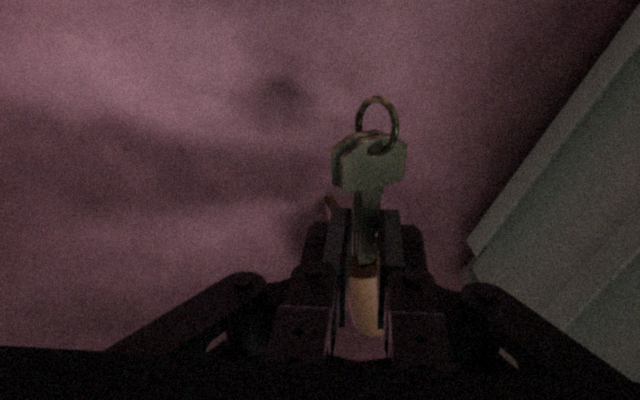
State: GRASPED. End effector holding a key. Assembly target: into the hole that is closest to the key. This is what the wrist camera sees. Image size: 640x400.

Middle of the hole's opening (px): (365, 258)
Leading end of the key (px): (362, 258)
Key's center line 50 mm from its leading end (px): (367, 160)
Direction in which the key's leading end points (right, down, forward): [0.03, 0.66, 0.75]
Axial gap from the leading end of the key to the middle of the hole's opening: 4 mm
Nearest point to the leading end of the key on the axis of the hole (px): (364, 251)
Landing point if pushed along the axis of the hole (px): (364, 266)

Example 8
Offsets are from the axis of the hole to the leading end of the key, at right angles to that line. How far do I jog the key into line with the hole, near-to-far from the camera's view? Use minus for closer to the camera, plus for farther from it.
+3 mm

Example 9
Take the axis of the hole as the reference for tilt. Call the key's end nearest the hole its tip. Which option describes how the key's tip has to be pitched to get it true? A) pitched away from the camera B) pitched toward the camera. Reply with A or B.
B

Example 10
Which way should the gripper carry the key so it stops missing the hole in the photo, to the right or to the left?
It should carry it to the right.

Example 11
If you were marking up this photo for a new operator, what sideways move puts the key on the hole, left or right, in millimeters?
Right, 1 mm

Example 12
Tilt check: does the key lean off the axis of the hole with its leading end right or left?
Left

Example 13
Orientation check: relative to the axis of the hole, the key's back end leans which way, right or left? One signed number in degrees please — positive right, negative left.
7
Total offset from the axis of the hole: 3 mm
